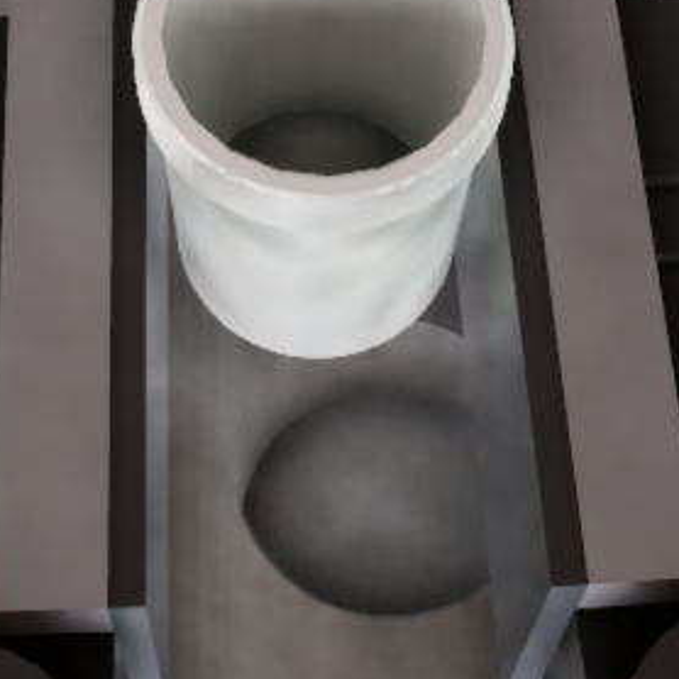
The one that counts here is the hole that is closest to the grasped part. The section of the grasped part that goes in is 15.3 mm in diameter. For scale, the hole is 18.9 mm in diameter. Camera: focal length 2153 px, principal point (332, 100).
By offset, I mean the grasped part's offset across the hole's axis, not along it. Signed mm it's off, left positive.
4.4 mm
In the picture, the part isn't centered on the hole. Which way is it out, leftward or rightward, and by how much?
Leftward, 4.4 mm
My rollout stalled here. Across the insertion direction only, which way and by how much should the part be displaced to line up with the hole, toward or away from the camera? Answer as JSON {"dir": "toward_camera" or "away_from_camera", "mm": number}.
{"dir": "toward_camera", "mm": 5.2}
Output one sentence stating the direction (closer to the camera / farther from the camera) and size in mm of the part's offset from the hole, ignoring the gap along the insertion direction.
The part is 5.2 mm farther from the camera.
